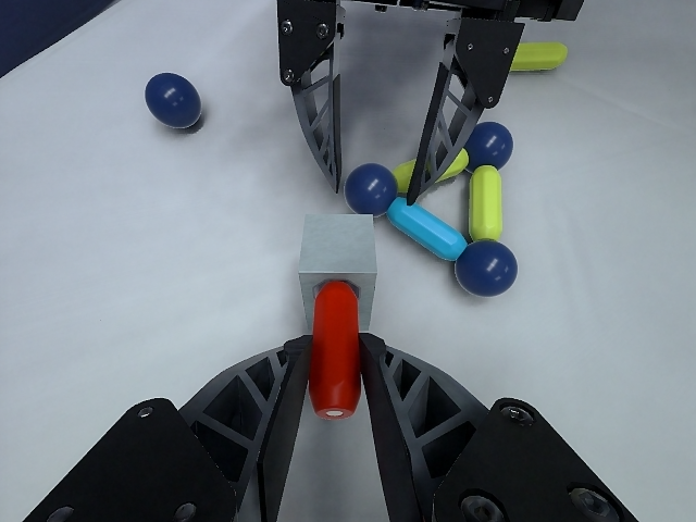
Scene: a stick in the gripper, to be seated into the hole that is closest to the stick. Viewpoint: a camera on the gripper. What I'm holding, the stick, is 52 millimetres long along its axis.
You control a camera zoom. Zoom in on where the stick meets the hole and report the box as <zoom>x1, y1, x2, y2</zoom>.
<zoom>200, 200, 450, 450</zoom>
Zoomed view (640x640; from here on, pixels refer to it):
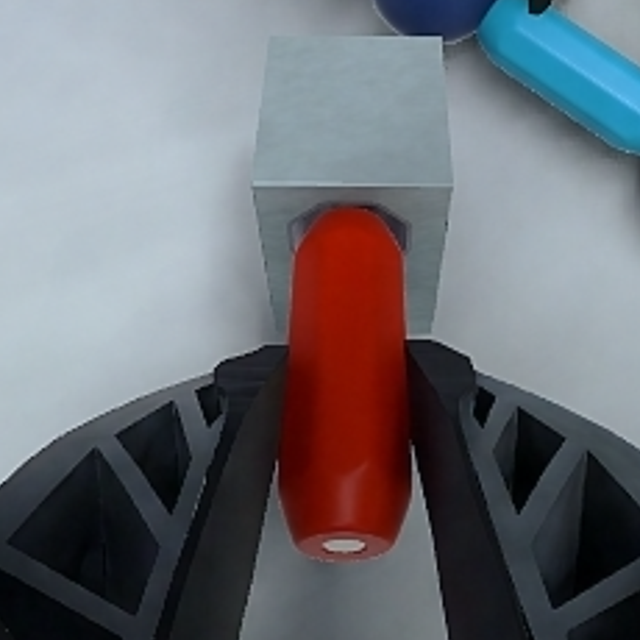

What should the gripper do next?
Swing the stick's back end 3° further from the camera, pivoting on its leading end. Shift the stick 6 mm further from the camera. Then guide it straight in.
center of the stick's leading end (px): (349, 229)
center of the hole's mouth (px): (350, 238)
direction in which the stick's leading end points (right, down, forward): [-0.01, -0.73, 0.68]
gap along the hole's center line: 2 mm
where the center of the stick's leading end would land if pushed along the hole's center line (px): (349, 220)
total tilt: 3°
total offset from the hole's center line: 6 mm
